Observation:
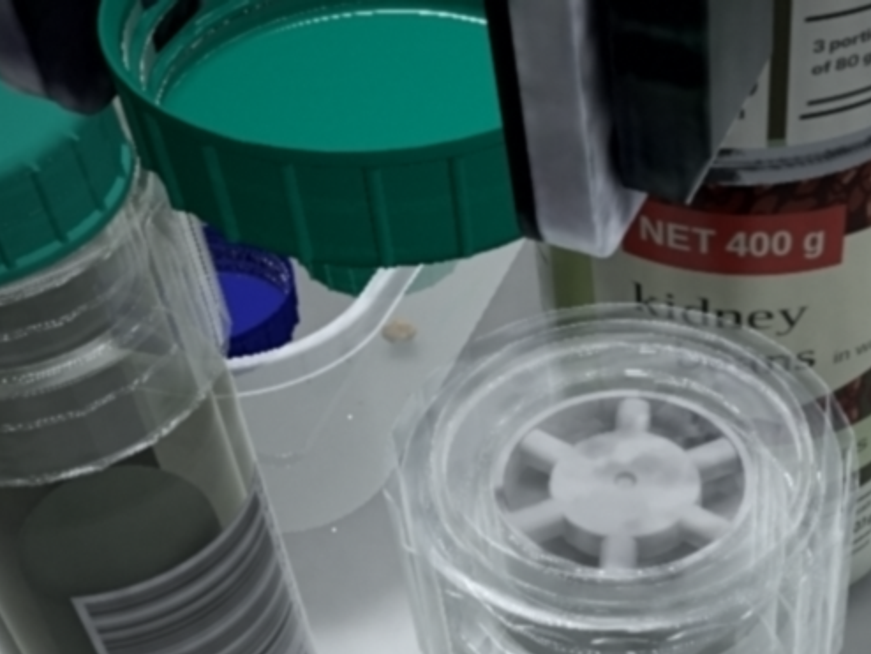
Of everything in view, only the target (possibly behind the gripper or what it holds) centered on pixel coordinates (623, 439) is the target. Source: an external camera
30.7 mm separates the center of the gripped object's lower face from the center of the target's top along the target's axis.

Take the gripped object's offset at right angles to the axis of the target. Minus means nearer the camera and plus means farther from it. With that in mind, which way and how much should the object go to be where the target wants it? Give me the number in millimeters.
-7.0 mm
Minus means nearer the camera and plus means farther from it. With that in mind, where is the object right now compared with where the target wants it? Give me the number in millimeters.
+7.0 mm
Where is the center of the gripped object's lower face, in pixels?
(392, 135)
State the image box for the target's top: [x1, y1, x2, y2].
[430, 315, 812, 582]
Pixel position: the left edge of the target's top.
(427, 457)
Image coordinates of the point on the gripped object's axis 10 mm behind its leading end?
(374, 23)
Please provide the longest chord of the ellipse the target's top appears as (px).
382 px
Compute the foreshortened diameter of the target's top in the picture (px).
267 px
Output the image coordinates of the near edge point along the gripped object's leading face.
(399, 284)
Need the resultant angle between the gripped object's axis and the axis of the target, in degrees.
1°
